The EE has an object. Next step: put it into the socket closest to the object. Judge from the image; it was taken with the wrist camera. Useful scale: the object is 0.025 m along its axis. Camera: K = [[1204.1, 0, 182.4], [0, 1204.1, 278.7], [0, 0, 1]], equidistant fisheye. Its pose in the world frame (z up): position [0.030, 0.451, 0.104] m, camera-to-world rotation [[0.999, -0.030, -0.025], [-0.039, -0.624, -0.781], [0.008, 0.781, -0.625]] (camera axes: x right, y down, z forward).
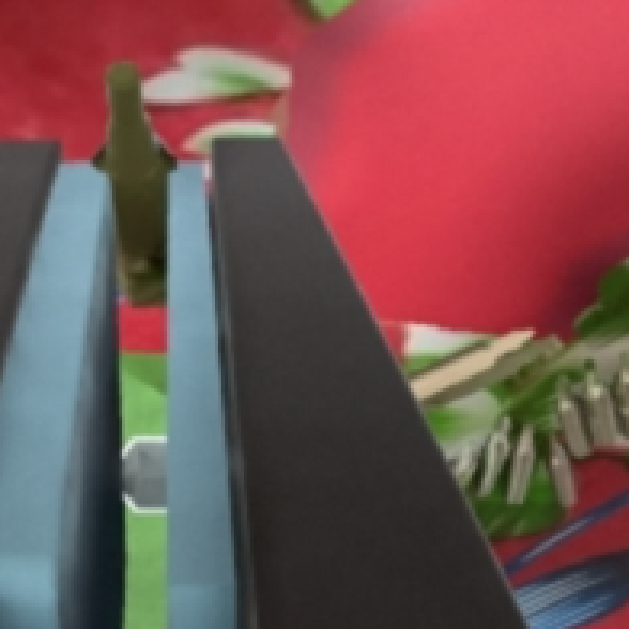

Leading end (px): (150, 285)
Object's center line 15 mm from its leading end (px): (135, 173)
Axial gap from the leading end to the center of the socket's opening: 56 mm
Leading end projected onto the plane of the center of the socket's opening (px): (180, 500)
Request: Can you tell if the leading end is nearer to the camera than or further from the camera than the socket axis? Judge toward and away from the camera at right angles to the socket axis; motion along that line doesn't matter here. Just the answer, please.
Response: Nearer
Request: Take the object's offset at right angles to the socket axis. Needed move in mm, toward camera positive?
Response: -3 mm
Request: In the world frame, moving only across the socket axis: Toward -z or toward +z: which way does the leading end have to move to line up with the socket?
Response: -z
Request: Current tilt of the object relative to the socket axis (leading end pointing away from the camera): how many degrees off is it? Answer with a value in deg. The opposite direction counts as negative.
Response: 0
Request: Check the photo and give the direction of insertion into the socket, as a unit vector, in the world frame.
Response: [0.00, -0.97, -0.23]
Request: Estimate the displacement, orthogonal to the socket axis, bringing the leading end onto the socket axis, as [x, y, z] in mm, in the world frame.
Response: [-2.3, 0.7, -3.0]
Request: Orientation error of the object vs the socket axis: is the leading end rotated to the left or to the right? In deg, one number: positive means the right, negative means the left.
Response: 0
